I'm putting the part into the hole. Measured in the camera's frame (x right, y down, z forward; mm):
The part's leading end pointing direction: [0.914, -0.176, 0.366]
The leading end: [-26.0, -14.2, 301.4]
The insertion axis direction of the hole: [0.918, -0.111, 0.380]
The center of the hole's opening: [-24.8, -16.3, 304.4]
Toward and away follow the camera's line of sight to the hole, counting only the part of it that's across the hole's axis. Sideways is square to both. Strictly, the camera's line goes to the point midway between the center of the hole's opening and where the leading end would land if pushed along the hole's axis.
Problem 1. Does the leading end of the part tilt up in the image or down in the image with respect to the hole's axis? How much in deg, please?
4° up
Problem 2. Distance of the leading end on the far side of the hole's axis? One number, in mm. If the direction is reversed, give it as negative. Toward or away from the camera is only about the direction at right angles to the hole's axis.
-2.4
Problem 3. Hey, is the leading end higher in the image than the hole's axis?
No
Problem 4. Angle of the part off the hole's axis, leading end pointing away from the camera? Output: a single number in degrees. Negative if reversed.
-1
